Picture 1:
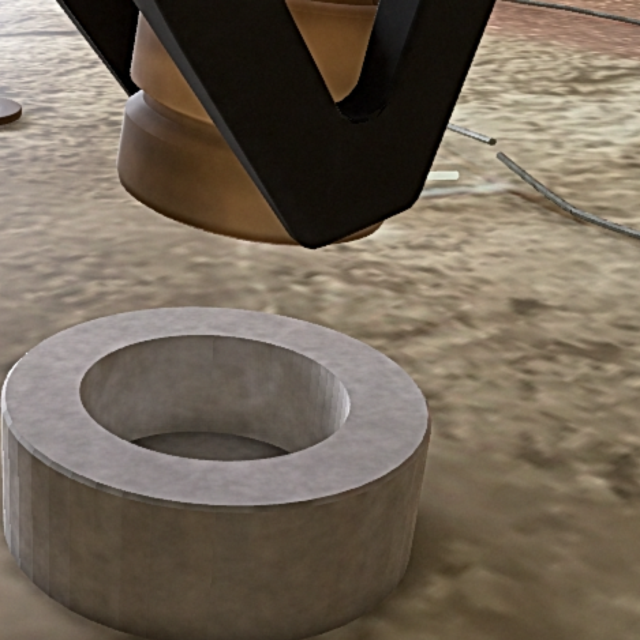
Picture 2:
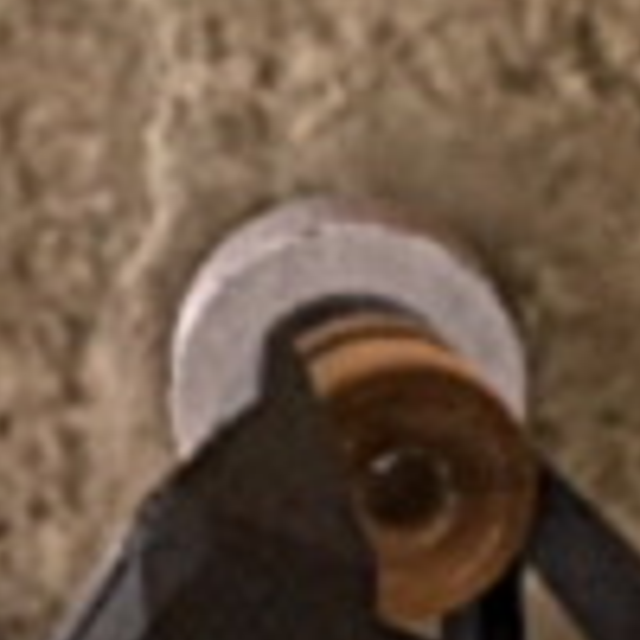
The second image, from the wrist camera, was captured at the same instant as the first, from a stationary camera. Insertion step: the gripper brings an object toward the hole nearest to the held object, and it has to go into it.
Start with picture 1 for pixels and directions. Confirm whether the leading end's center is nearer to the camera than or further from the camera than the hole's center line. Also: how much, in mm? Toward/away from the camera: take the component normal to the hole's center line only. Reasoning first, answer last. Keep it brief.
Picture 1: leading end at (249, 197), hole at (213, 392)
Picture 2: leading end at (363, 431), hole at (350, 399)
Let g be the gap along the axis, d the offset away from picture 1's camera, and s the offset to the right in picture 1
s ≈ 2.6 mm
In picture 1 it looks 24.2 mm out along the axis: 0.89 g + 0.46 d = 24.2
In picture 2 it looks 4.6 mm out along the axis: 0.38 g - 0.87 d - 0.33 s = 4.6
Solving: g = 24.8 mm, d = 4.6 mm
So: 4.6 mm further
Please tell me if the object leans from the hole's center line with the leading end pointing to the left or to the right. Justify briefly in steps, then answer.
Leading end at (249, 197)
20 mm back along its center line: (283, 32)
If it were straight, that would be at (262, 30)
The difference has a component of 21.8 px to the right
At about 8.8 px/mm, that's 21.8 / 8.8 = 2.5 mm
Its tail end leans asin(2.5 / 20) = 7° that way, so its leading end points to the left
So: Left
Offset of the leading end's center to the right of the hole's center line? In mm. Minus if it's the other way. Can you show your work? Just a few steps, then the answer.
Leading end at (249, 197), hole at (213, 392)
Gap along the axis ≈ 24.9 mm
Pushed straight in, it lands at (234, 377)
Its miss has a component of 20.3 px to the right
Scale that way ≈ 7.7 px/mm
Offset = 20.3 / 7.7 = 2.6 mm
So: +2.6
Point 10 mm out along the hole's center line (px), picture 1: (218, 322)
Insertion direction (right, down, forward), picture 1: [0.00, 0.87, 0.50]
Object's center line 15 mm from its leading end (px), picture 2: (386, 468)
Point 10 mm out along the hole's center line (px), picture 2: (356, 424)
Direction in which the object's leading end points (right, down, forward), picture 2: [-0.14, -0.23, 0.96]
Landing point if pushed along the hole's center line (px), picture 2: (349, 367)
